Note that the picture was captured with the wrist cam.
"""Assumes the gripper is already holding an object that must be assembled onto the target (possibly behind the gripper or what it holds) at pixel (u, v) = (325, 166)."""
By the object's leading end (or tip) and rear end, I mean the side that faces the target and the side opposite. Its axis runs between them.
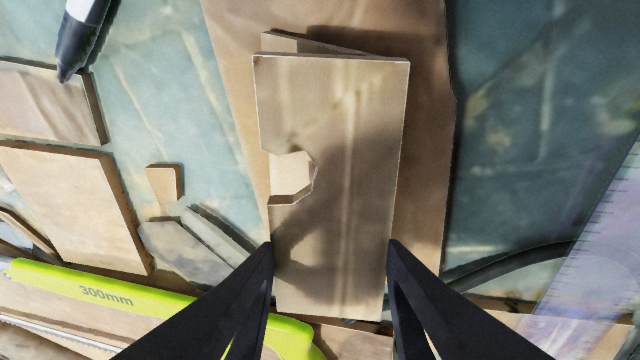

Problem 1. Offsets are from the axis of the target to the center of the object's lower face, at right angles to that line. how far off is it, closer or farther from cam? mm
farther, 4 mm
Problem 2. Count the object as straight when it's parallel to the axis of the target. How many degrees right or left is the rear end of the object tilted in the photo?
8.4° right.
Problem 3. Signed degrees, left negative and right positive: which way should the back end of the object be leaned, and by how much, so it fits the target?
-8.4°
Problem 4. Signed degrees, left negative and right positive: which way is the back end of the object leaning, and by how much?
+8.4°
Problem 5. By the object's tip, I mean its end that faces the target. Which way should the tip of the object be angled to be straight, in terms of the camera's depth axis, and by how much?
Toward the camera, 8.4°
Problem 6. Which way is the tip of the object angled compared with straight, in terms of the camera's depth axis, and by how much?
Away from the camera, 8.4°
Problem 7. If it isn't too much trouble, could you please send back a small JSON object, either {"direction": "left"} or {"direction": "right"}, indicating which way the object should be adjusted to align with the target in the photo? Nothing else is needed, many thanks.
{"direction": "left"}
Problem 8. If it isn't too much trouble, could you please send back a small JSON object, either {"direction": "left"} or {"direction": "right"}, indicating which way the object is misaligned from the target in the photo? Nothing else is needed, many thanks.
{"direction": "right"}
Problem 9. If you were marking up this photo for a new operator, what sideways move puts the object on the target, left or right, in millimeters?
Left, 7 mm
